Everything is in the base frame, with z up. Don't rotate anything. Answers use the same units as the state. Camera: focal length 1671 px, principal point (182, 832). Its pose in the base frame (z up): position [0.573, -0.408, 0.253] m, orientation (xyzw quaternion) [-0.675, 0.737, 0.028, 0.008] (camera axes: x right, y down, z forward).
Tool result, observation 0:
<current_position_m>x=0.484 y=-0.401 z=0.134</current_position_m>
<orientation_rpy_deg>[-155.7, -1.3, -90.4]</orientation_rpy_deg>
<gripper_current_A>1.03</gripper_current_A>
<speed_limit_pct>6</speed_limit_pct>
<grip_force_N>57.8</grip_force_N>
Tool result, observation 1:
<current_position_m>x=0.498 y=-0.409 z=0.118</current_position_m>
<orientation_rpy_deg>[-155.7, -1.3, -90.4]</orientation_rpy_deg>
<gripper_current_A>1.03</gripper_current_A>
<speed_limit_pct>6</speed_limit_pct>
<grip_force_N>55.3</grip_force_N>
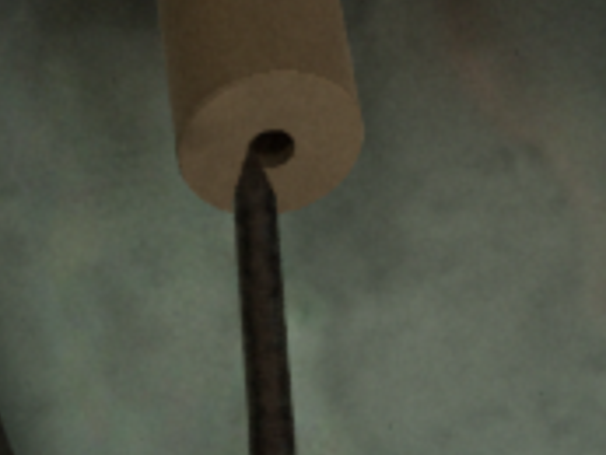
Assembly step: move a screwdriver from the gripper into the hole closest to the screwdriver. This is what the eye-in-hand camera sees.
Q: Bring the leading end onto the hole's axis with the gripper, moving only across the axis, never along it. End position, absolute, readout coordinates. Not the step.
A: x=0.496 y=-0.412 z=0.114
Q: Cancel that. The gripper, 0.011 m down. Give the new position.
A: x=0.498 y=-0.409 z=0.107
